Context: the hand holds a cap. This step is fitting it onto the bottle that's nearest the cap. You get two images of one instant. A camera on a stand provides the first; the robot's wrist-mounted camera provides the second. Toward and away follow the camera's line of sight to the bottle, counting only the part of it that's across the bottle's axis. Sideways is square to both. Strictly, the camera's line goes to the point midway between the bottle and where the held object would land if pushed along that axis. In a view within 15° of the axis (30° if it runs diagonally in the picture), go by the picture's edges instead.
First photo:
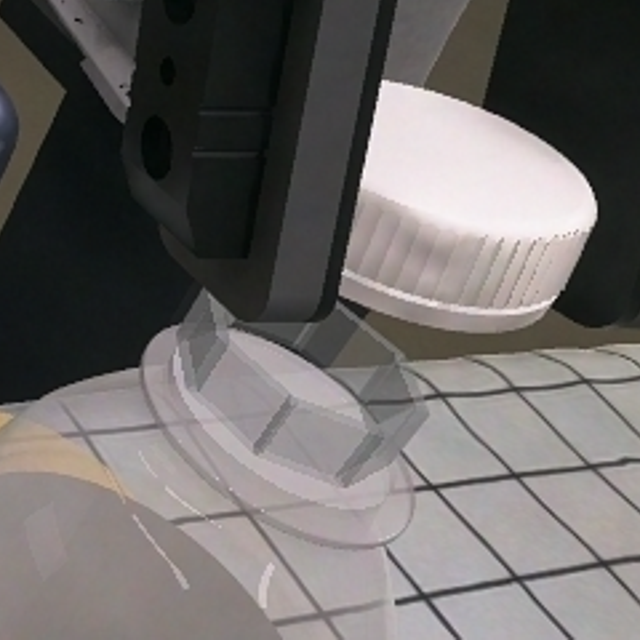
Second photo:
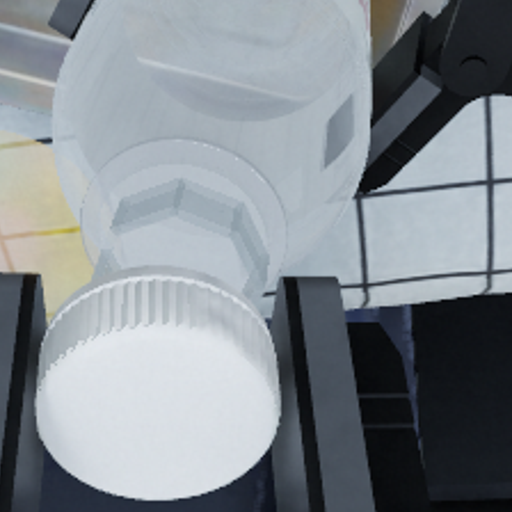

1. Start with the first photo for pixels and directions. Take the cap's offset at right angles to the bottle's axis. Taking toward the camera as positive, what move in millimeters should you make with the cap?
0.6 mm
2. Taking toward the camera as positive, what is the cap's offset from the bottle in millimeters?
-0.6 mm
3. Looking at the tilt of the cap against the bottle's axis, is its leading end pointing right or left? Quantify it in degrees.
9° right
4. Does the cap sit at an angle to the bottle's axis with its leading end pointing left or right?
right
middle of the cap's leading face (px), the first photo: [384, 237]
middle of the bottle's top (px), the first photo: [313, 346]
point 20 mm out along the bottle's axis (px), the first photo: [407, 212]
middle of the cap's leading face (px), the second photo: [158, 356]
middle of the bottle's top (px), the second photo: [177, 284]
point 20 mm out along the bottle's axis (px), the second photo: [155, 372]
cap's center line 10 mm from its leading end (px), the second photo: [157, 411]
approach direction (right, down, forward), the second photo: [0.12, -0.61, 0.78]
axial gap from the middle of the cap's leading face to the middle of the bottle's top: 15.9 mm
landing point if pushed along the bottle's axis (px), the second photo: [175, 287]
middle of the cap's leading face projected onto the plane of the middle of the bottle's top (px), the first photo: [312, 342]
